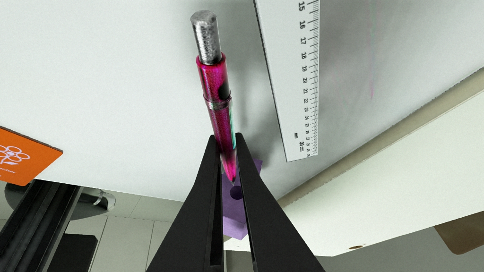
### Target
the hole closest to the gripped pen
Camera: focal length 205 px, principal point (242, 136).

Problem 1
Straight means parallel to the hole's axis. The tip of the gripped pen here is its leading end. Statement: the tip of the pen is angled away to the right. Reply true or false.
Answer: true
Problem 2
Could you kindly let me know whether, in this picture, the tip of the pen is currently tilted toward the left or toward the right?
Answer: The tip is tilted toward the right.
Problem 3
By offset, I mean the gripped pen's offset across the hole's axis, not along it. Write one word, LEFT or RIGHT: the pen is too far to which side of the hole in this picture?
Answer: LEFT
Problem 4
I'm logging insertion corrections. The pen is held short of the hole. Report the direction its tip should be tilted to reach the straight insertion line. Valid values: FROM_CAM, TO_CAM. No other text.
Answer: TO_CAM
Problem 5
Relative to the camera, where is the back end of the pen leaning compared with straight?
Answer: Toward the camera
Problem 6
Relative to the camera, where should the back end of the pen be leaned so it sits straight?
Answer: Away from the camera
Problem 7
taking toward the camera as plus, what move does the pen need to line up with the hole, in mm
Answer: +3 mm
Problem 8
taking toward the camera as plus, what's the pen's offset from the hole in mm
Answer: -3 mm
